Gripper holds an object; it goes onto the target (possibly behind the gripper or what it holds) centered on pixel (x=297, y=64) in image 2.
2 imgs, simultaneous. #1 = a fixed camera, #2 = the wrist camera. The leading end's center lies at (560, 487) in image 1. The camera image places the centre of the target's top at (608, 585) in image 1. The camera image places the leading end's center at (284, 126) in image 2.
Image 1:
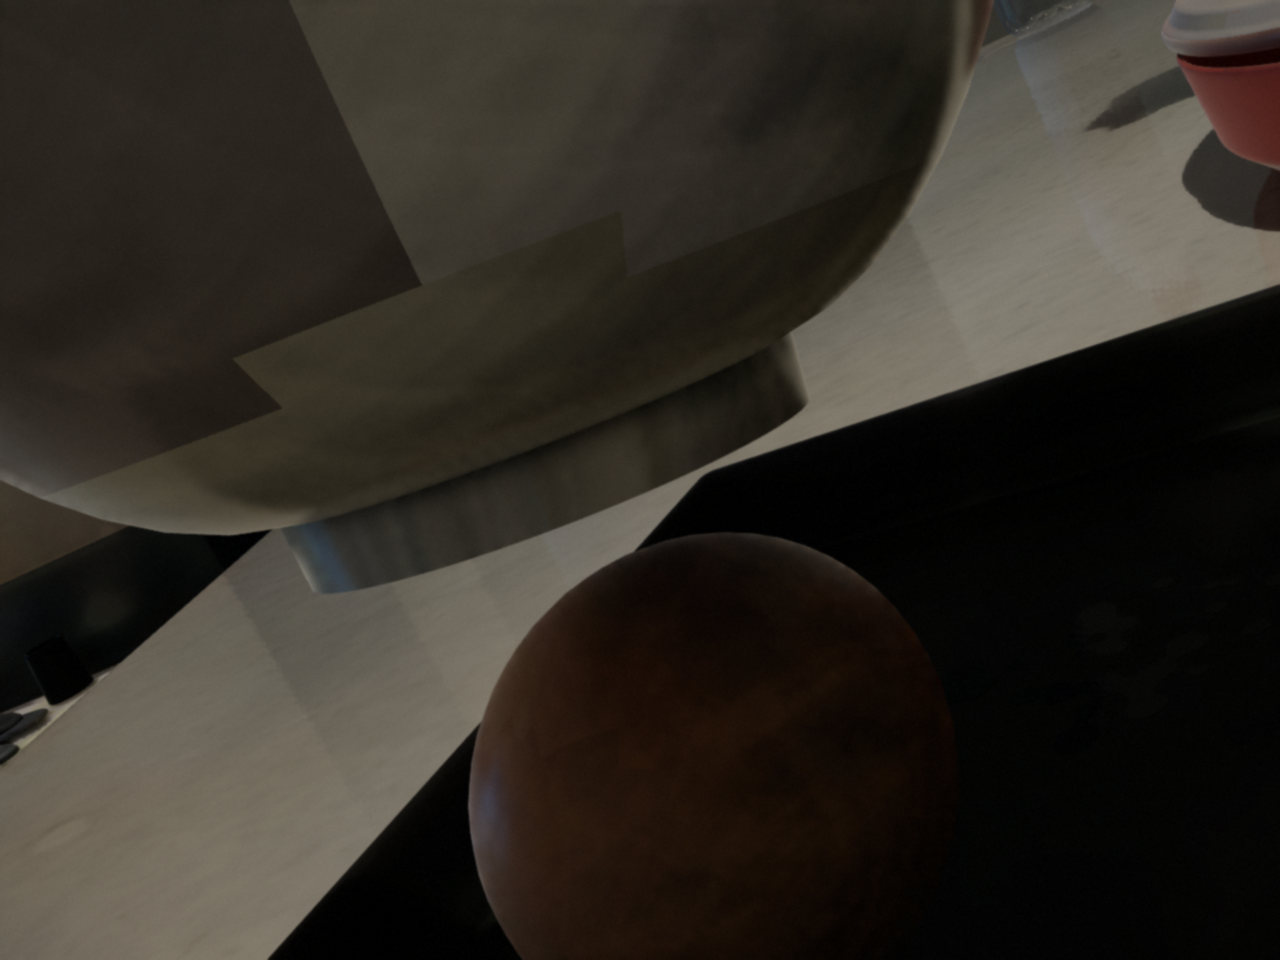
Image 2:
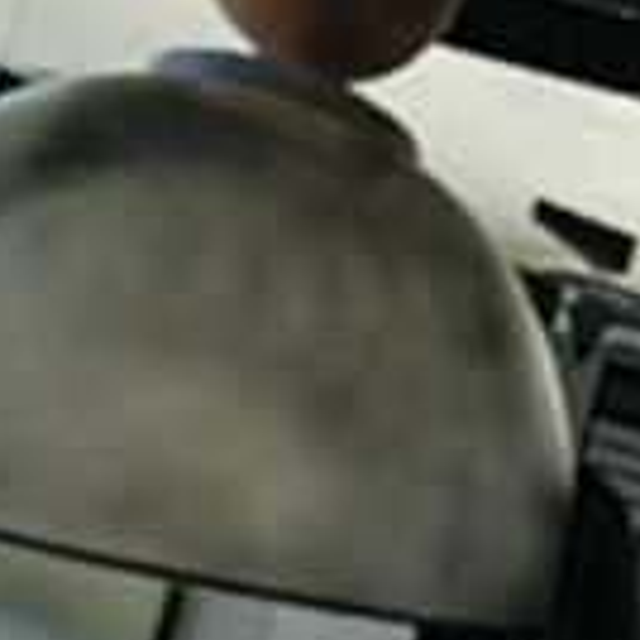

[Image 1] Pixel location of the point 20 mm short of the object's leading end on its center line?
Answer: (475, 267)

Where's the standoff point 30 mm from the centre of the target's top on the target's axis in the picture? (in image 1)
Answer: (446, 278)

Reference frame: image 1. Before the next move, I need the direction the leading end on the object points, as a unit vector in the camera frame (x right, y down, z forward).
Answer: [0.35, 0.93, 0.13]

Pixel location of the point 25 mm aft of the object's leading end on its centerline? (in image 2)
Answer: (242, 277)

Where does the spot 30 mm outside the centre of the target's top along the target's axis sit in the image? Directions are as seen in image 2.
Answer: (245, 249)

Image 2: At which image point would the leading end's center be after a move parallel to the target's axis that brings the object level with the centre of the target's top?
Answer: (301, 66)

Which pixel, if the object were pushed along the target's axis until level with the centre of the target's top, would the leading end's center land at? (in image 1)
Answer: (612, 585)

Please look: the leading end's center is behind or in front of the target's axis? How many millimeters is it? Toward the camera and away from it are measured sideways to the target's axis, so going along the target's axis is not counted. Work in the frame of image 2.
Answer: 0 mm

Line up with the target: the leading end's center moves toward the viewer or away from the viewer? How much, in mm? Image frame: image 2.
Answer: 0 mm

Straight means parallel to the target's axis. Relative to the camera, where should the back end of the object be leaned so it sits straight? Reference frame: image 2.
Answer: Away from the camera

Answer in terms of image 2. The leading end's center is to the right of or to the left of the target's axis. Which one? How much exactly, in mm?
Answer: right, 1 mm

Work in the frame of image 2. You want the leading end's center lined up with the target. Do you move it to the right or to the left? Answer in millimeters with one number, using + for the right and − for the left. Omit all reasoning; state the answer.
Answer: -1

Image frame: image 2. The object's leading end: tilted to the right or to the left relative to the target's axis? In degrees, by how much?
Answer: 0°
